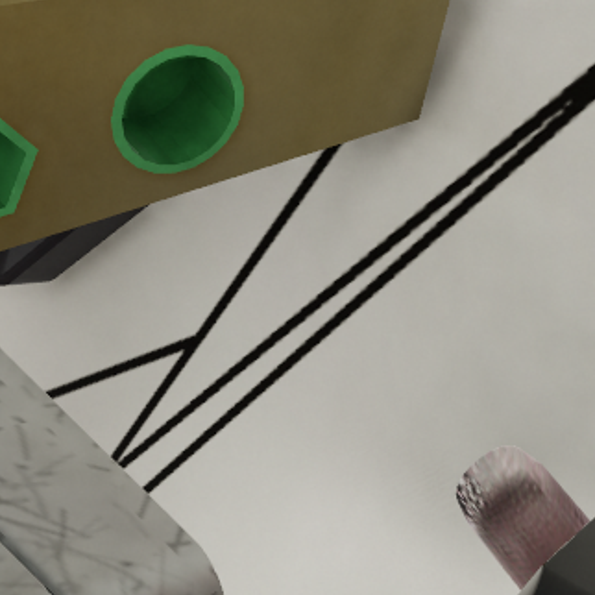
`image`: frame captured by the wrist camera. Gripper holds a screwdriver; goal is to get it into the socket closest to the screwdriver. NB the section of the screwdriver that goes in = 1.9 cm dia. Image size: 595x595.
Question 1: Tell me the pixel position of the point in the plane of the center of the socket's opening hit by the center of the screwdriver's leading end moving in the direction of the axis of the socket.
[181, 113]
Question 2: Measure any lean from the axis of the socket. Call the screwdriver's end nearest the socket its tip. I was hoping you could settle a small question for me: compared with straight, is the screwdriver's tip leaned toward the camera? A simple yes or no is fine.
No
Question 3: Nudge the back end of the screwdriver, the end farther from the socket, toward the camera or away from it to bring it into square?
Away from it
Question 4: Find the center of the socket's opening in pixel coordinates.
[181, 113]
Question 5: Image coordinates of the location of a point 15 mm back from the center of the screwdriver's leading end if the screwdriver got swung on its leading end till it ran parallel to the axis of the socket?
[532, 525]
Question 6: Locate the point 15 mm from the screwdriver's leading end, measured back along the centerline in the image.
[528, 523]
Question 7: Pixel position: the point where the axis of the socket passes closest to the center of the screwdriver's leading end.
[483, 468]
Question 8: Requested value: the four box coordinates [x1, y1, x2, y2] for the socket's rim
[121, 55, 234, 164]
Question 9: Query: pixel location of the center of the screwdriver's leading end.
[483, 468]
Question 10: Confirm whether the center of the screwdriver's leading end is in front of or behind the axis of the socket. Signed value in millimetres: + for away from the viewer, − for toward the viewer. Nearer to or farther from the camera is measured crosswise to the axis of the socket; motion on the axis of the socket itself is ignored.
0
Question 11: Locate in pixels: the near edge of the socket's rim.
[146, 72]
